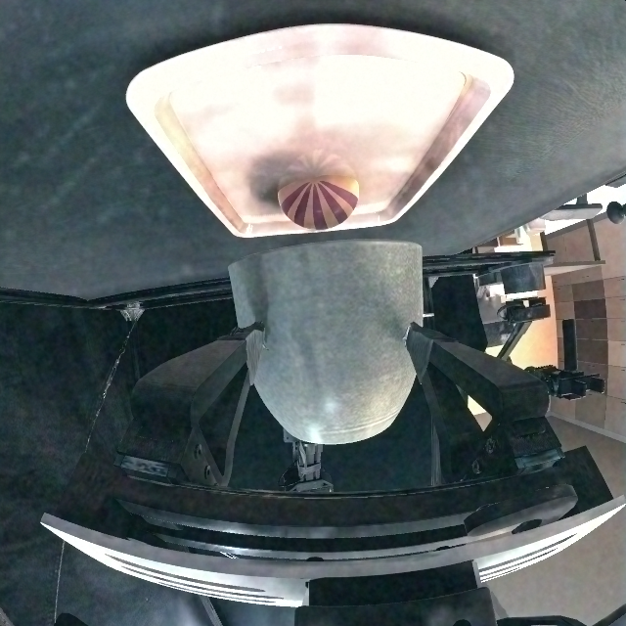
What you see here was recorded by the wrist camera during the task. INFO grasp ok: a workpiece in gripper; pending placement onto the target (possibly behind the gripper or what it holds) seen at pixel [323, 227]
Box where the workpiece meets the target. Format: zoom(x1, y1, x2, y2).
zoom(190, 100, 470, 380)
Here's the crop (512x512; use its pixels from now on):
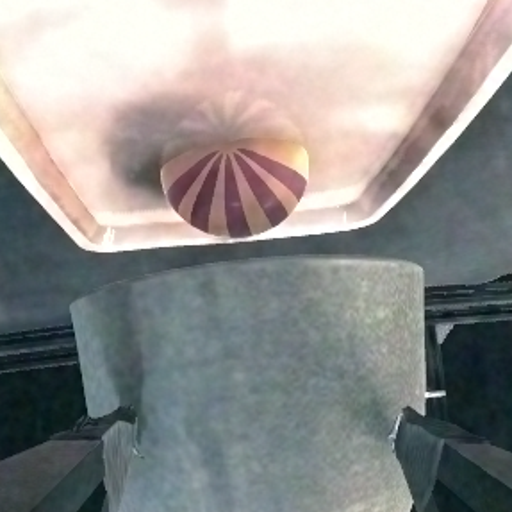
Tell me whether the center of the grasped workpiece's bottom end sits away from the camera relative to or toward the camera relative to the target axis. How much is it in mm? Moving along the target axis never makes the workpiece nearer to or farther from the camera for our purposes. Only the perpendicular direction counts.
Unclear from this view: somewhere between 13.0 mm toward and 3.0 mm toward. A closer look or another angle would help.
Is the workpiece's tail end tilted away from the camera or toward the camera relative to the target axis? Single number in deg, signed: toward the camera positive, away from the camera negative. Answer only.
-5
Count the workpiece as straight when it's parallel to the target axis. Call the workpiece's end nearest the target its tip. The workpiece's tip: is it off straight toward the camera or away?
Toward, by 5°.
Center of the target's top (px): [243, 233]
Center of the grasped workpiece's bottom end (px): [248, 285]
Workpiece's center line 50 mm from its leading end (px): [261, 425]
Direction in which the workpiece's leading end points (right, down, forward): [-0.09, -0.99, -0.06]
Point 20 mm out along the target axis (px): [249, 285]
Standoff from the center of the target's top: 21.2 mm
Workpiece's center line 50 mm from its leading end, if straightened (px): [264, 426]
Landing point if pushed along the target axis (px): [241, 229]
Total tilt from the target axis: 5°
